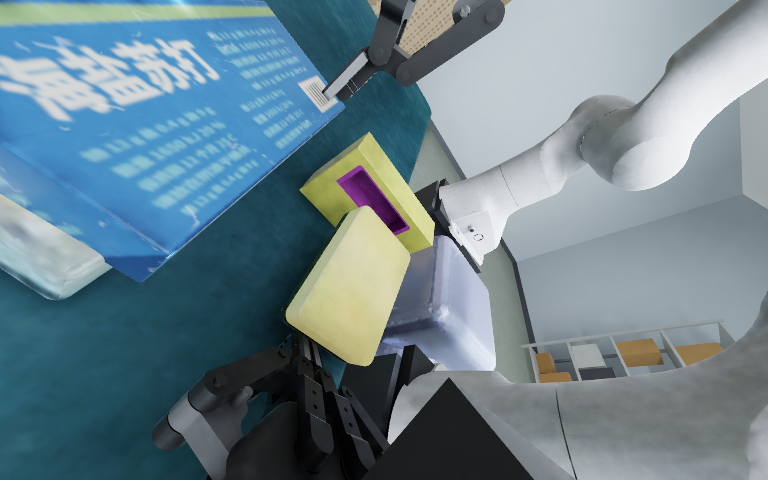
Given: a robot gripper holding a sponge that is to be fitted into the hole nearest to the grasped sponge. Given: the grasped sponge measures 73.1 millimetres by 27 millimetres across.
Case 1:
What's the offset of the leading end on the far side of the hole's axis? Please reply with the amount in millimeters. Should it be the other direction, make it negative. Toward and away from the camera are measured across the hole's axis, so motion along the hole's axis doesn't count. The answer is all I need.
6.0
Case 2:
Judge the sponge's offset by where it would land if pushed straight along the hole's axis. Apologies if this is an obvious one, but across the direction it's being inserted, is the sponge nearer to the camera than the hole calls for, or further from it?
further
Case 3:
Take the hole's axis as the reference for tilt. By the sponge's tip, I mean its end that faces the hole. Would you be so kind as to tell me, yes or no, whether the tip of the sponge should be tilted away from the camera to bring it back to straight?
Yes
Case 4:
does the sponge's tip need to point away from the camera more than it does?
yes
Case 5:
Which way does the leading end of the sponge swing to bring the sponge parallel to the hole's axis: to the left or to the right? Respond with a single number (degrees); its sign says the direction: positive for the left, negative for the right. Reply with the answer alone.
6
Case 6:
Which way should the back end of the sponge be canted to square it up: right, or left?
It should be canted right.
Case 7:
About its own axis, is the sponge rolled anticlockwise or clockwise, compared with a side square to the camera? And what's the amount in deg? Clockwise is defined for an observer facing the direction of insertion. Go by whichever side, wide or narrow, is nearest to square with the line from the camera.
33 degrees clockwise
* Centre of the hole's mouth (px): (374, 205)
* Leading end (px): (380, 233)
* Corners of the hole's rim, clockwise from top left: (340, 183), (362, 169), (407, 226), (385, 236)
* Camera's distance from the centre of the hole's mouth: 26.6 cm
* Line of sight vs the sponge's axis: 52 degrees
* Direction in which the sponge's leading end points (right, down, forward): [0.35, -0.73, 0.59]
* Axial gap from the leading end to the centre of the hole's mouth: 29.4 mm
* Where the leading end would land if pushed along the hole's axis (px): (386, 215)
